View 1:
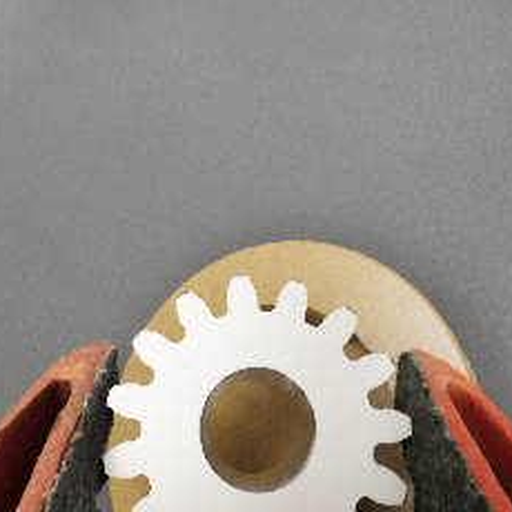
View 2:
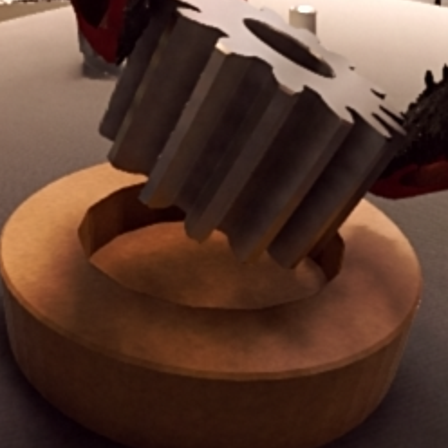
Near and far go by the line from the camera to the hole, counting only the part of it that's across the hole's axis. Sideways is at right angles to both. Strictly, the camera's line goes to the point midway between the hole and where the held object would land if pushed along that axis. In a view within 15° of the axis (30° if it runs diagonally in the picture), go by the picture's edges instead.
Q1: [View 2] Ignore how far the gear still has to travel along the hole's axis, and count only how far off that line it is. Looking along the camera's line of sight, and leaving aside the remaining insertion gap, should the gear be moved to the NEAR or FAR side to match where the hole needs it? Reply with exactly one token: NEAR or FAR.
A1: FAR
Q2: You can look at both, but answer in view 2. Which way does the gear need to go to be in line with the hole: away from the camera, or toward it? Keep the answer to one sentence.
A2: It needs to go away from the camera.
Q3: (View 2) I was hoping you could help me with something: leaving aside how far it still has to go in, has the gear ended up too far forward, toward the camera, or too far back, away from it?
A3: forward
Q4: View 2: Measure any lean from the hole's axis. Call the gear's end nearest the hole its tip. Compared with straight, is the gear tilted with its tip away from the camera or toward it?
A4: It's tilted with its tip away from the camera.
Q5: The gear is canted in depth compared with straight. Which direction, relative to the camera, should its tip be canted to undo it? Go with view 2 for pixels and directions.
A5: Toward the camera
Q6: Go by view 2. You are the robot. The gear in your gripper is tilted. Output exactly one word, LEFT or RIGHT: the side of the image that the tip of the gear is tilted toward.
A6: LEFT
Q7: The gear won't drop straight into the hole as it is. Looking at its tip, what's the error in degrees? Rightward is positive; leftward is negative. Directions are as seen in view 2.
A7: -25°
